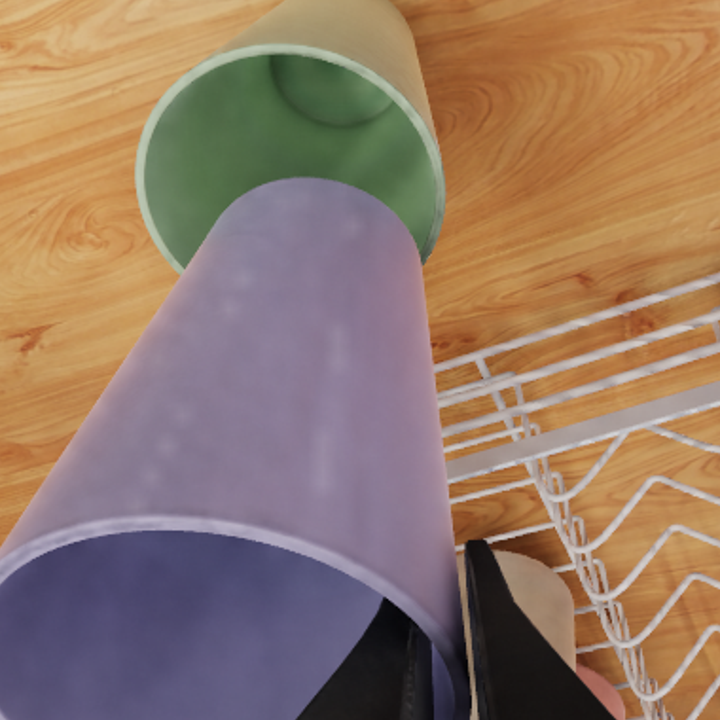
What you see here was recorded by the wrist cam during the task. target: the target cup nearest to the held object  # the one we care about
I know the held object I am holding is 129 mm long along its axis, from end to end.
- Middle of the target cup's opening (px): (289, 195)
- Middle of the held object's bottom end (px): (314, 267)
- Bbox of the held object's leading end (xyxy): [209, 174, 421, 350]
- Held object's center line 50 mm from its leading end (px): (287, 386)
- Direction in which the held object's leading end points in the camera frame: [0.07, -0.53, 0.84]
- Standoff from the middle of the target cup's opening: 0.79 cm
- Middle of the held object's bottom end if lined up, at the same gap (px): (284, 207)
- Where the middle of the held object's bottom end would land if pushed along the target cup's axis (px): (318, 253)
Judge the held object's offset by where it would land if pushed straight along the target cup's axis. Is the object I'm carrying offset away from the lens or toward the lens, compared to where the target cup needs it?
It's offset away from the lens.
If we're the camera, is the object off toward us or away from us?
away from us
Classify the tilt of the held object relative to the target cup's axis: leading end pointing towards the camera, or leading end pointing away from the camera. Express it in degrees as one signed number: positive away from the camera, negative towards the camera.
-5
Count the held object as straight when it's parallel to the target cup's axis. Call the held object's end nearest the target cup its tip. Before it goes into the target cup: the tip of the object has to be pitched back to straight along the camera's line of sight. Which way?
Away from the lens
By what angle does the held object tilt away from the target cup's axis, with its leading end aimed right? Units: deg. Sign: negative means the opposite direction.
-1
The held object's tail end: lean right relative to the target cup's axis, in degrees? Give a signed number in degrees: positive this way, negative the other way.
1
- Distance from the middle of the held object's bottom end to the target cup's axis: 2.02 cm
